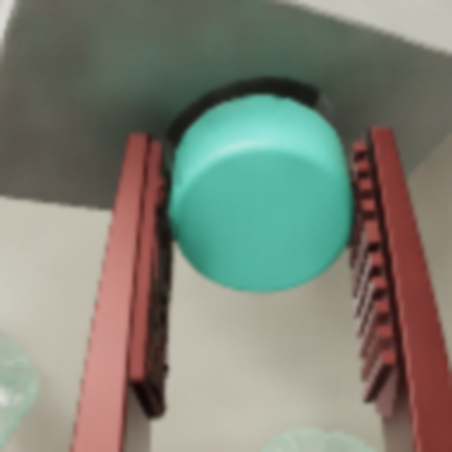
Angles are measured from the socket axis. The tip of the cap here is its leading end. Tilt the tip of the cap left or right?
Left

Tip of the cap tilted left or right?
Right

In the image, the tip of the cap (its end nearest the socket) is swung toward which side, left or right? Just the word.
right

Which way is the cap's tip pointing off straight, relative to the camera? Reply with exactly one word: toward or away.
away

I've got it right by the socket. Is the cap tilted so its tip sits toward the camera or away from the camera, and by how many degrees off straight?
Tip away from the camera, 25°

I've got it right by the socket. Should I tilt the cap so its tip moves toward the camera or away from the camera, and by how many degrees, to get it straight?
Tip toward the camera, 25°
